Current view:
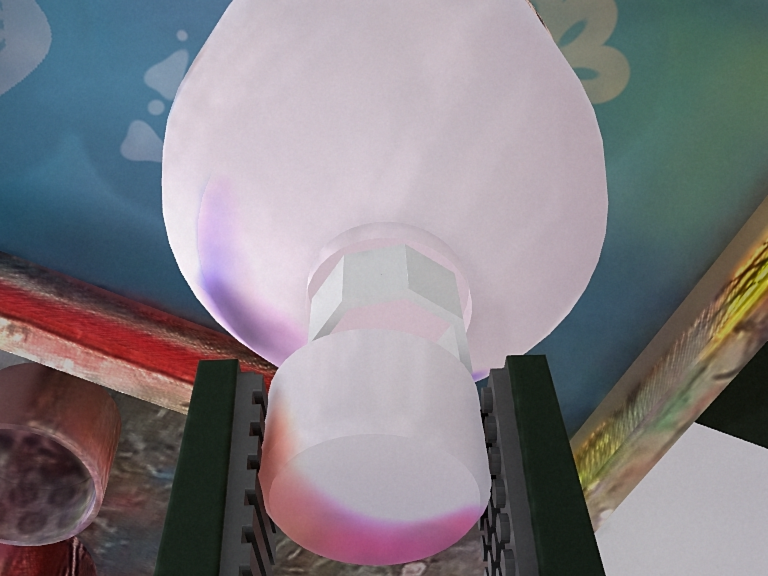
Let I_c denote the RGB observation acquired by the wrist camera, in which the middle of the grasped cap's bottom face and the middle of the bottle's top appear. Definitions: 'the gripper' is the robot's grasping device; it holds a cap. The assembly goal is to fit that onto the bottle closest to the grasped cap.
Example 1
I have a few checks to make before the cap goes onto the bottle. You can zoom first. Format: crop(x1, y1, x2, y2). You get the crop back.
crop(190, 266, 500, 576)
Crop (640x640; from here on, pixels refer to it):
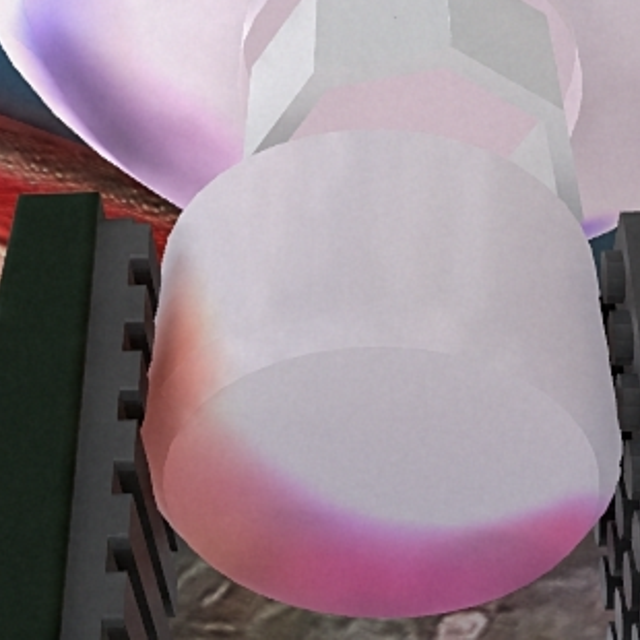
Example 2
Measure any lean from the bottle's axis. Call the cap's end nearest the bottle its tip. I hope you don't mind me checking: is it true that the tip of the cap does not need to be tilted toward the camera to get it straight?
Yes
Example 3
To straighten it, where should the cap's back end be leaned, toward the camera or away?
It should be leaned toward the camera.
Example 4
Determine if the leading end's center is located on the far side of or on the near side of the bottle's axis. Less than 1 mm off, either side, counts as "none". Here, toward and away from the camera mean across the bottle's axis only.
Far side
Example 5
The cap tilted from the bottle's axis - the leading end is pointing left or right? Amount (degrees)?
0 degrees
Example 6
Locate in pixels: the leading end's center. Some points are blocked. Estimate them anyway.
[380, 289]
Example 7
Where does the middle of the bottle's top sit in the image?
[415, 193]
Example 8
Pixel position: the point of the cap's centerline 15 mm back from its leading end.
[384, 478]
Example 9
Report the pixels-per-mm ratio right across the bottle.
15.4
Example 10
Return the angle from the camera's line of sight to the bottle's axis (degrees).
36 degrees
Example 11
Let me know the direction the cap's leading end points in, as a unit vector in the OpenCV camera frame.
[-0.03, -0.60, 0.80]
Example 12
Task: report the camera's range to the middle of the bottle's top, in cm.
11.3 cm
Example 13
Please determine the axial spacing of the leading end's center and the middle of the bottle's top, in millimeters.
5 mm
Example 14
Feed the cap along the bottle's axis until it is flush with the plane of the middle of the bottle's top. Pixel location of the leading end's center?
[379, 240]
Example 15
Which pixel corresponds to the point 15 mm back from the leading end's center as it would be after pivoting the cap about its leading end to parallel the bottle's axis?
[382, 459]
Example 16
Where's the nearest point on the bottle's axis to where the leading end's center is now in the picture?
[418, 242]
